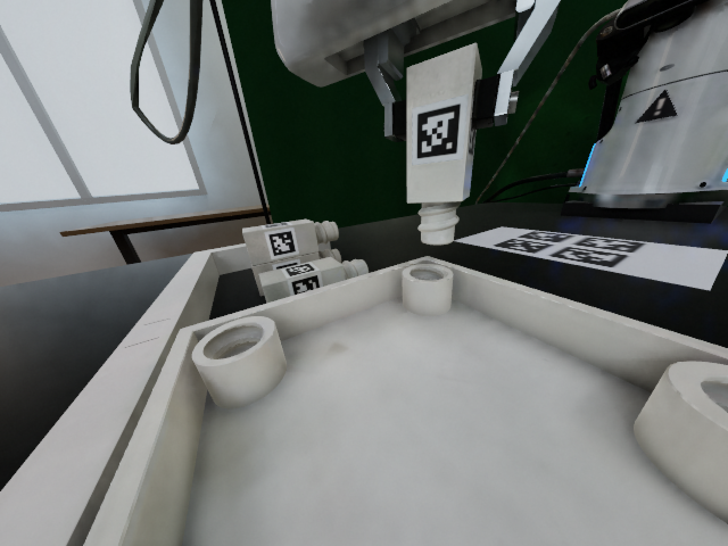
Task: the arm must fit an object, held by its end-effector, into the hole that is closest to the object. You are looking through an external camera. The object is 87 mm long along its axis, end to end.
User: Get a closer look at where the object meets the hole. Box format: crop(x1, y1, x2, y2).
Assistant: crop(300, 110, 570, 380)
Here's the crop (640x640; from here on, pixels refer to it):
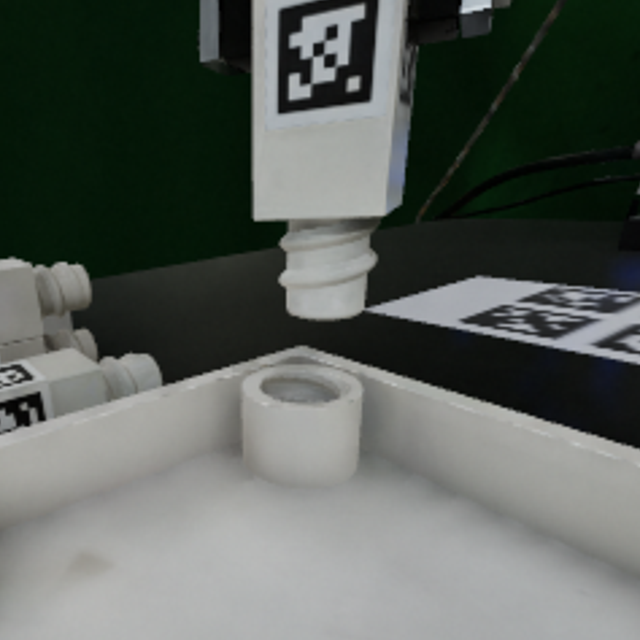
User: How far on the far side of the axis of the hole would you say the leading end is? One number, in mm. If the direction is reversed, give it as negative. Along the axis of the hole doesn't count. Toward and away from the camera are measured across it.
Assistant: 8.2
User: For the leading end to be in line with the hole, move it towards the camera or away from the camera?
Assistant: Towards
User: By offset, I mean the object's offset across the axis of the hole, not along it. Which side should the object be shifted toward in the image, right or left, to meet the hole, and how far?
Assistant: Left, 5.0 mm
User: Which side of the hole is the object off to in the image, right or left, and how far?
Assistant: Right, 5.0 mm
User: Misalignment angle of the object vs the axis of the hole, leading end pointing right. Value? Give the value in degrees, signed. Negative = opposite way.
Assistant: 0
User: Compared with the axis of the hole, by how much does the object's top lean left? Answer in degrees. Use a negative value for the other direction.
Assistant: 0
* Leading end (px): (324, 311)
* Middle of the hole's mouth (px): (302, 386)
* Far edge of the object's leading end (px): (323, 302)
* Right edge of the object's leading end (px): (363, 311)
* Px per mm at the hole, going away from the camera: 1.4
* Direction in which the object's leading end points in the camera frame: [0.08, 0.92, 0.38]
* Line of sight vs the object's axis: 75 deg
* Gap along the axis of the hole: 18.9 mm
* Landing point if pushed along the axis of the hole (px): (321, 375)
